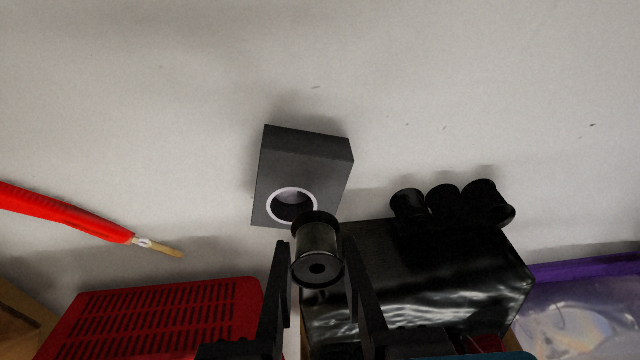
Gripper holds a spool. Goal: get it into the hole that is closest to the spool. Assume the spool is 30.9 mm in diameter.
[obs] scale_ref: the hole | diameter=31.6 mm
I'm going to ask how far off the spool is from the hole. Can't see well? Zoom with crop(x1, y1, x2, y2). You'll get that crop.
crop(230, 150, 400, 320)
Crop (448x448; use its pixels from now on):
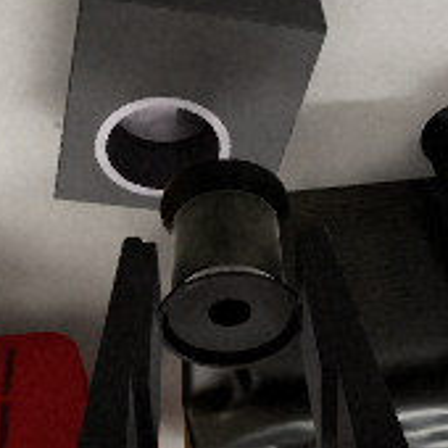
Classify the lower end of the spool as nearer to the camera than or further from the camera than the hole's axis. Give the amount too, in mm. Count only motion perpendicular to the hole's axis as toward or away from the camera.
nearer, 10.1 mm
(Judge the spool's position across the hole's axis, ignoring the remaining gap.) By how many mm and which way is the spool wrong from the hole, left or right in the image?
15.4 mm right
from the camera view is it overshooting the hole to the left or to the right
to the right
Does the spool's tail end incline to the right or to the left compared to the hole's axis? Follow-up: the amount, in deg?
left, 1°
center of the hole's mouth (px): [163, 149]
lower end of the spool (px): [224, 206]
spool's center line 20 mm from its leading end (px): [227, 271]
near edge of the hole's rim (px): [160, 105]
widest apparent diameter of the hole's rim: 115 px
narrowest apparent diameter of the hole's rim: 83 px
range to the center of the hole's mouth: 23.2 cm
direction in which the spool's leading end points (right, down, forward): [-0.05, -0.60, 0.80]
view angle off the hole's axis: 43°
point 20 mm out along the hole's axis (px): [162, 202]
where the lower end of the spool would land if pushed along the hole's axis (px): [218, 120]
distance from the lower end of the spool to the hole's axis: 18.4 mm
